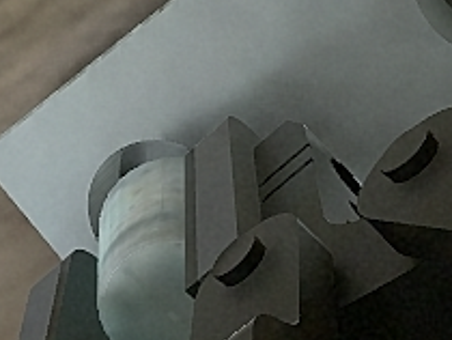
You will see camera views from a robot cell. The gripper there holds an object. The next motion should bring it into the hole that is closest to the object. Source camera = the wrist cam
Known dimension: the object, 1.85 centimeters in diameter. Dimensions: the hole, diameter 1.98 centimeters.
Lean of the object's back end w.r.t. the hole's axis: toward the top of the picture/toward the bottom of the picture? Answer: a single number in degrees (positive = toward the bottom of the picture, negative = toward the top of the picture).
1
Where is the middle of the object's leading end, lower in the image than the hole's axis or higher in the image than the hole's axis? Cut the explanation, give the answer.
Higher
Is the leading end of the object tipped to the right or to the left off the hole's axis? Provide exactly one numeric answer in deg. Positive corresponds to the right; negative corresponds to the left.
-16
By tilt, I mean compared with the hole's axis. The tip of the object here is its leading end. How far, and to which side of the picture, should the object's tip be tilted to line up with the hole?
16° to the right
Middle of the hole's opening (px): (162, 215)
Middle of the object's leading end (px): (177, 230)
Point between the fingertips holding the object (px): (194, 281)
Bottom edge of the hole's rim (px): (164, 287)
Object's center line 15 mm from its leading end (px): (175, 285)
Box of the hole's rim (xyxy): [88, 140, 239, 287]
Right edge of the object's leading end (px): (256, 228)
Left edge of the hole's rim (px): (87, 208)
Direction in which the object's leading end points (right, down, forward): [-0.04, -0.36, 0.93]
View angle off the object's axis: 24°
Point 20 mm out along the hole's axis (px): (108, 280)
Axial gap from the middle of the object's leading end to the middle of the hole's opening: 8.8 mm
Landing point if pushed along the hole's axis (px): (198, 203)
